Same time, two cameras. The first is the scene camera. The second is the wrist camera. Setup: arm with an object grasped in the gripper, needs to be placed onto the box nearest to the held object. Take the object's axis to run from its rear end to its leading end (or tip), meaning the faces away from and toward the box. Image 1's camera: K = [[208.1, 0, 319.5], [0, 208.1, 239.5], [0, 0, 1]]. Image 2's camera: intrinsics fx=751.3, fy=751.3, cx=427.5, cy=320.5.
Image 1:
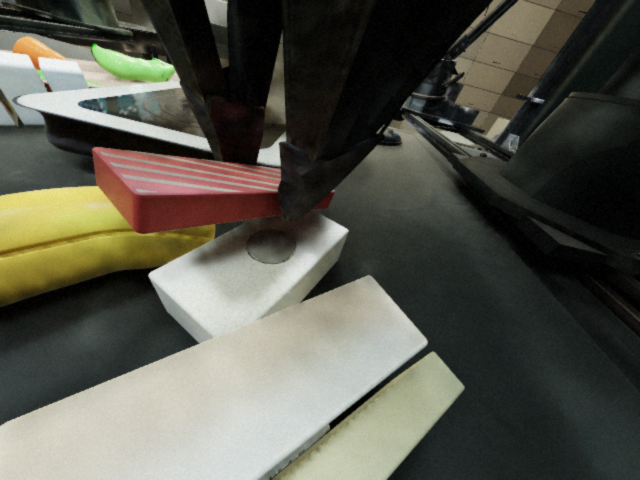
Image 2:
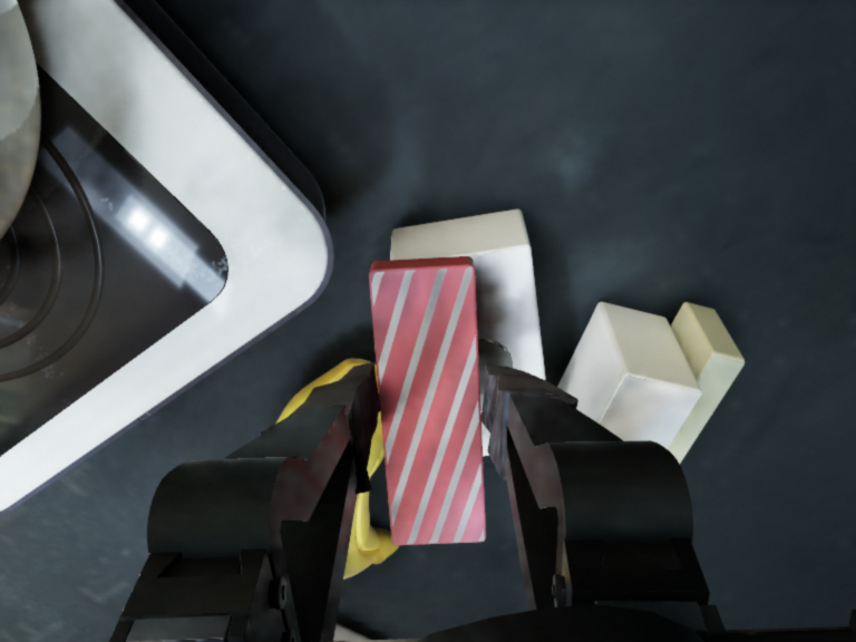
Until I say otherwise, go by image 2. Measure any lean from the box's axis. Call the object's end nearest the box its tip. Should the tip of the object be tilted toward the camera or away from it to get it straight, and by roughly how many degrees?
Toward the camera, 16°
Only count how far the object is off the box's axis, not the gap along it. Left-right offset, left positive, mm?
13 mm
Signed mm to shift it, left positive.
-13 mm
